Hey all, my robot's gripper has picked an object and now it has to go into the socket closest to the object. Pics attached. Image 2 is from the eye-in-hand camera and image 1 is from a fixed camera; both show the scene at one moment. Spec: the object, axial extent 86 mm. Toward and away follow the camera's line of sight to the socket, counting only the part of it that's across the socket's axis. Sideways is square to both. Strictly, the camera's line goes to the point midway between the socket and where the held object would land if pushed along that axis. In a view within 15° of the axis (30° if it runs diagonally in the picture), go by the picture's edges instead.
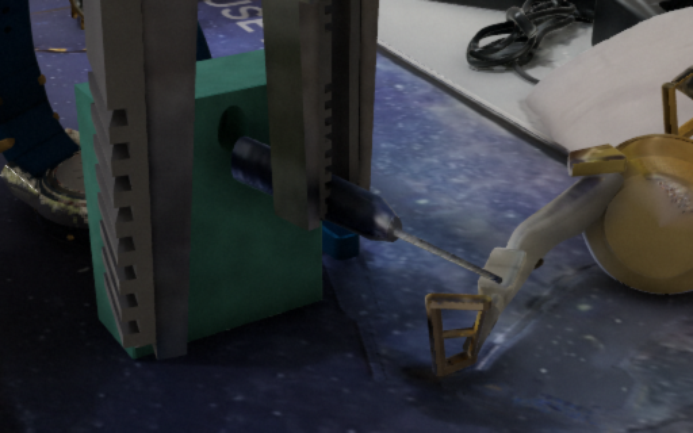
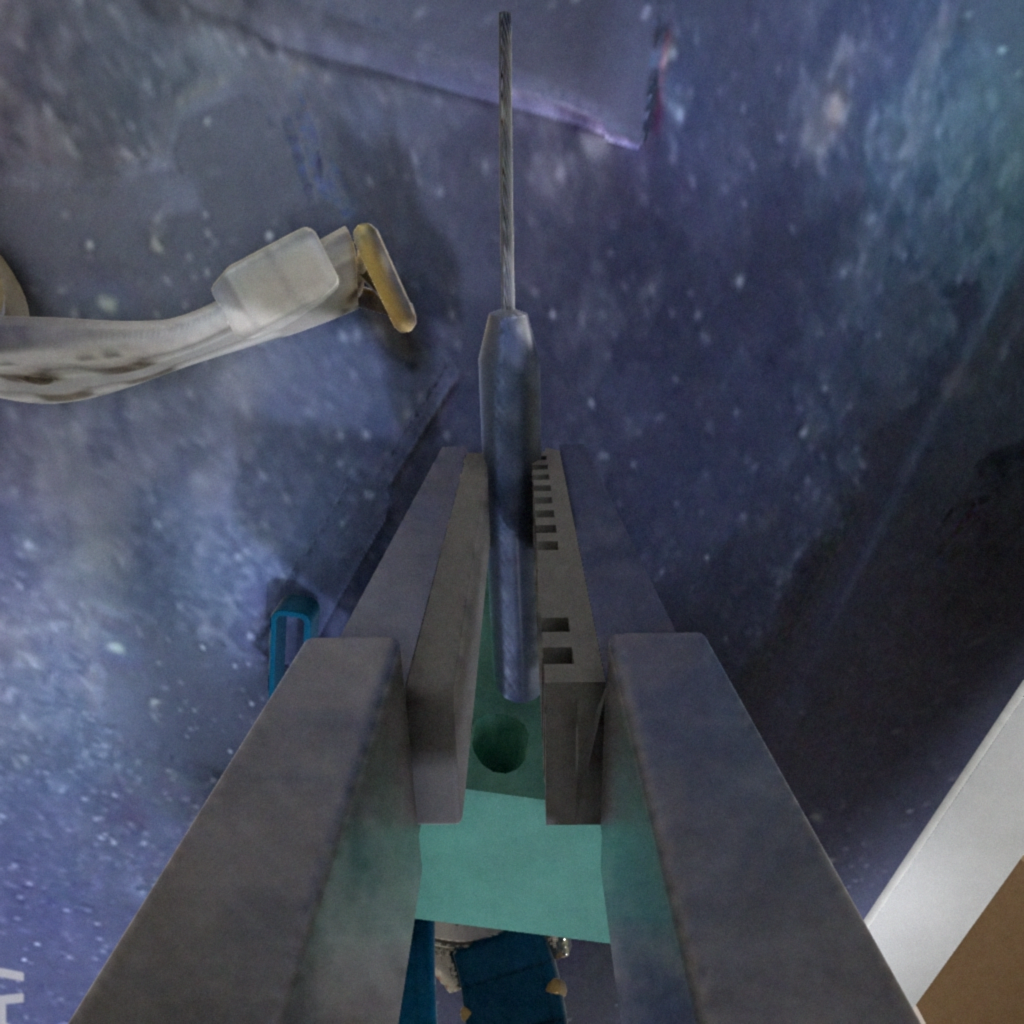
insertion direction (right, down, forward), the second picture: [-0.17, 0.92, 0.36]
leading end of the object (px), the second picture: (520, 680)
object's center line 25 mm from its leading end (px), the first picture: (307, 187)
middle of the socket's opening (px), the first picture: (233, 128)
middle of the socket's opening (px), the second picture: (500, 741)
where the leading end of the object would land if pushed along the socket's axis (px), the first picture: (228, 148)
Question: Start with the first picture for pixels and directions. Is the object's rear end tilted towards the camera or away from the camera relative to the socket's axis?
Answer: away
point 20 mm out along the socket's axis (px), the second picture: (523, 628)
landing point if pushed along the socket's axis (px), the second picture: (512, 721)
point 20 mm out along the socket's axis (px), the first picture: (270, 154)
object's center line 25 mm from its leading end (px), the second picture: (516, 531)
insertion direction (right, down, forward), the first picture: [-0.54, -0.38, 0.75]
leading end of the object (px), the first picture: (241, 158)
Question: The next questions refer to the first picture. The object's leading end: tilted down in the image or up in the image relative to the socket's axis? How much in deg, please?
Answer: 8 degrees down
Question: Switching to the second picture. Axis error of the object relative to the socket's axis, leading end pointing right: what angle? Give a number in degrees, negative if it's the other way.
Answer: 11
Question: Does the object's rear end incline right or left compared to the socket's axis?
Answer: left
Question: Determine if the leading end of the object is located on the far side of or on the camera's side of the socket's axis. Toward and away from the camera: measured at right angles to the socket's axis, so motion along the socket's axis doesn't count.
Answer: far side
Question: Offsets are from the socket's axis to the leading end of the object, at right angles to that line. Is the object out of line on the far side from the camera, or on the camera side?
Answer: On the far side from the camera, 5.2 mm.
